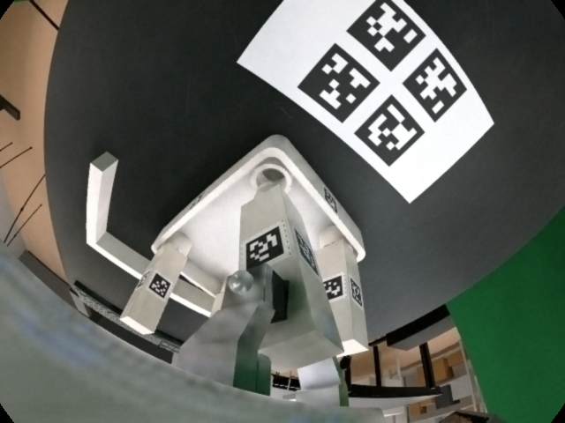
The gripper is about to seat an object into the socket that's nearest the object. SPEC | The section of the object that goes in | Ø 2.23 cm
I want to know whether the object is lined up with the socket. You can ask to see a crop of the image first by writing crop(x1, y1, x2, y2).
crop(200, 150, 330, 280)
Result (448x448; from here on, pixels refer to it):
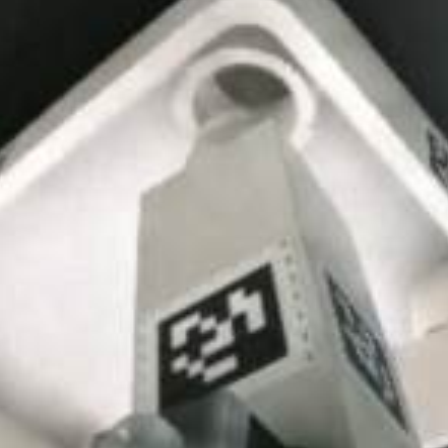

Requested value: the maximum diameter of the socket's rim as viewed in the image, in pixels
105 px

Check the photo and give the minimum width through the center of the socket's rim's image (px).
89 px

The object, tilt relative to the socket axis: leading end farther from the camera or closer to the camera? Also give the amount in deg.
Farther, 7°

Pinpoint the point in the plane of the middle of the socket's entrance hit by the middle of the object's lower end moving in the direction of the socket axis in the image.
[243, 124]

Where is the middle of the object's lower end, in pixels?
[236, 148]

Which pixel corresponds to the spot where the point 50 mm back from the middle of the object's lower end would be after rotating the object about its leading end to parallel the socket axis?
[196, 300]

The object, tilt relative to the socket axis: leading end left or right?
Left

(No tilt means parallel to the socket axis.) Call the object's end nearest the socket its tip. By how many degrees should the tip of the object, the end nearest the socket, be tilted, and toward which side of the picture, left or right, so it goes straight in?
11° to the right

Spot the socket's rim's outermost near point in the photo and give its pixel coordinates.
[257, 66]

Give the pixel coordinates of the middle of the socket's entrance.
[245, 111]

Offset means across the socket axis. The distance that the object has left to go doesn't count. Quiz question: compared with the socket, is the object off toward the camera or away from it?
Away from it

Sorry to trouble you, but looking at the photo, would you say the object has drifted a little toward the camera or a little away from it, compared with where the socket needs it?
away

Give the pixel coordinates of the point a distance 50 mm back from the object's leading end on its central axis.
[258, 286]

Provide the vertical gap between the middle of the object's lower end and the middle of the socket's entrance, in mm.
10.7 mm

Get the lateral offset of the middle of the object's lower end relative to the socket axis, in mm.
3.5 mm

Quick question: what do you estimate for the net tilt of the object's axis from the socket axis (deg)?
13°
